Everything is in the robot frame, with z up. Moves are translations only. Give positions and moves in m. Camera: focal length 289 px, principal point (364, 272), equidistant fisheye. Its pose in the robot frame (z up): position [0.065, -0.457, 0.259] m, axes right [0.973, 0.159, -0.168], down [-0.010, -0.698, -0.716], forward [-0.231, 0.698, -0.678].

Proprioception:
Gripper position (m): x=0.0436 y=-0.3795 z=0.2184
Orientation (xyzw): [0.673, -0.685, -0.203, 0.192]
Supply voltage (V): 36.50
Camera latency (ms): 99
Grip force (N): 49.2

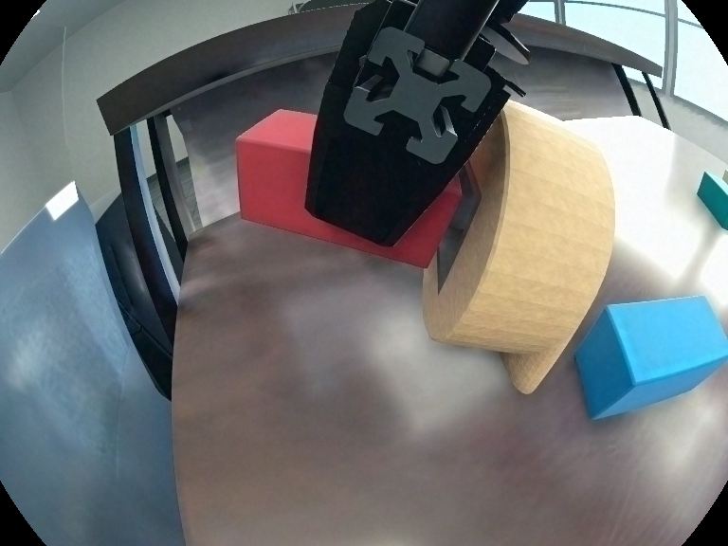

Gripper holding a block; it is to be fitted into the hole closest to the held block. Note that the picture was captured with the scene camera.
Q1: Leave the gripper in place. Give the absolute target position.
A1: x=0.0436 y=-0.3795 z=0.2184
